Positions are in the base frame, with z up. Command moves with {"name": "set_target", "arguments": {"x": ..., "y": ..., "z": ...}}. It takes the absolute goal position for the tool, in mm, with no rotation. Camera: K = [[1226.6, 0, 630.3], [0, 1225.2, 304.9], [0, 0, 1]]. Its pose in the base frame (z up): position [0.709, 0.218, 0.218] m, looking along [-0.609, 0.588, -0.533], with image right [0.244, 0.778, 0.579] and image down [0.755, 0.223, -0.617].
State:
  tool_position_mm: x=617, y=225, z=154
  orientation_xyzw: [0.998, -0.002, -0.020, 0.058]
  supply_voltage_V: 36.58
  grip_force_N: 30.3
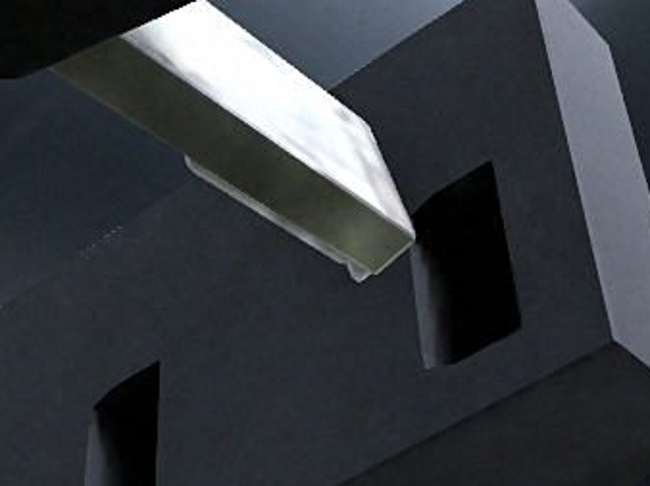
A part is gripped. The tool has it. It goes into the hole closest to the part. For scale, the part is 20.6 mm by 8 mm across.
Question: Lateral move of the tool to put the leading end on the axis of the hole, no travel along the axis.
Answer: {"name": "set_target", "arguments": {"x": 611, "y": 224, "z": 152}}
